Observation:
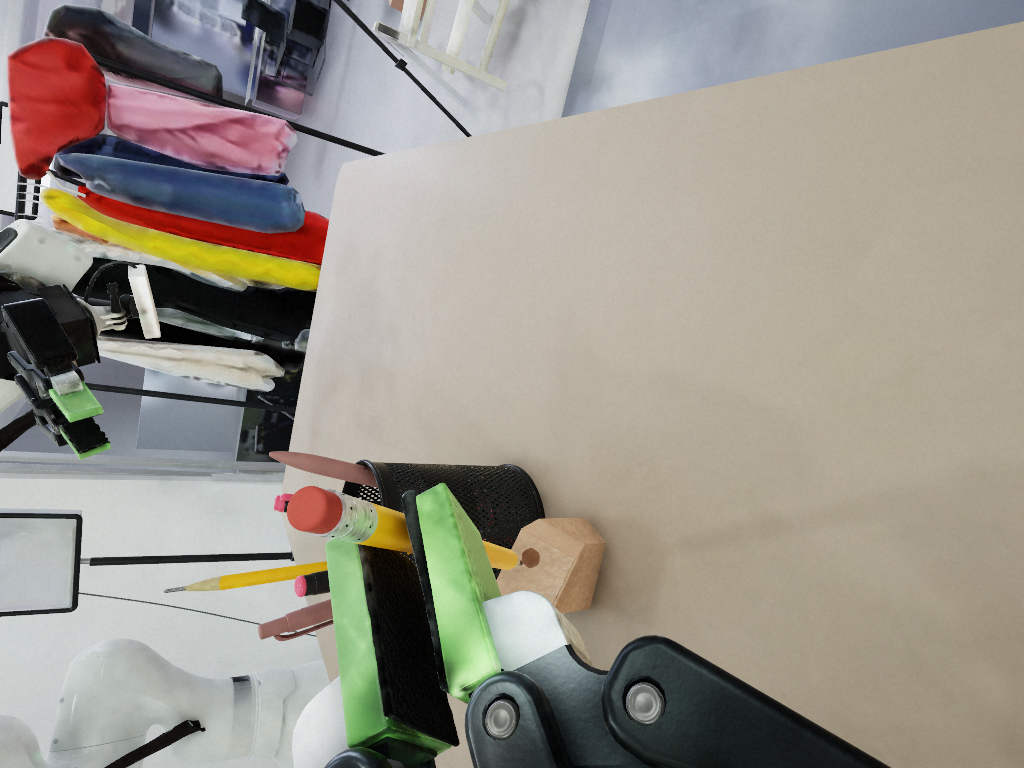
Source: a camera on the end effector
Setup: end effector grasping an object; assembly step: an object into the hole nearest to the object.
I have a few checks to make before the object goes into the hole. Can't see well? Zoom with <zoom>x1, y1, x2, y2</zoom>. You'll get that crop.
<zoom>460, 510, 560, 610</zoom>
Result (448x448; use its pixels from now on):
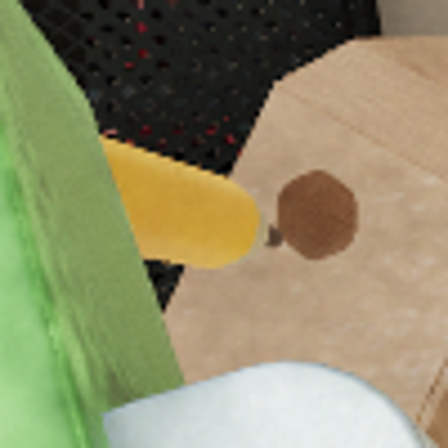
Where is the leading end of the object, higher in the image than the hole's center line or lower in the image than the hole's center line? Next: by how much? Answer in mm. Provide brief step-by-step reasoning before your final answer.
Leading end at (275, 237), hole at (316, 215)
Gap along the axis ≈ 2.9 mm
Pushed straight in, it lands at (282, 232)
Its miss has a component of 18.6 px toward the bottom of the picture
Scale that way ≈ 10.97 px/mm
Offset = 18.6 / 10.97 = 1.7 mm
Final answer: 1.7 mm lower
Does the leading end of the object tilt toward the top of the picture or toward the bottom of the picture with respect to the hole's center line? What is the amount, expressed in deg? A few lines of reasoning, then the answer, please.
Leading end at (275, 237)
50 mm back along its center line: (144, 204)
If it were straight, that would be at (136, 357)
The difference has a component of 150.8 px toward the top of the picture
At about 14.01 px/mm, that's 150.8 / 14.01 = 10.8 mm
Its back end leans asin(10.8 / 50) = 12° that way, so its leading end points toward the bottom of the picture
Final answer: 12° down
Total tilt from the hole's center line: 12°
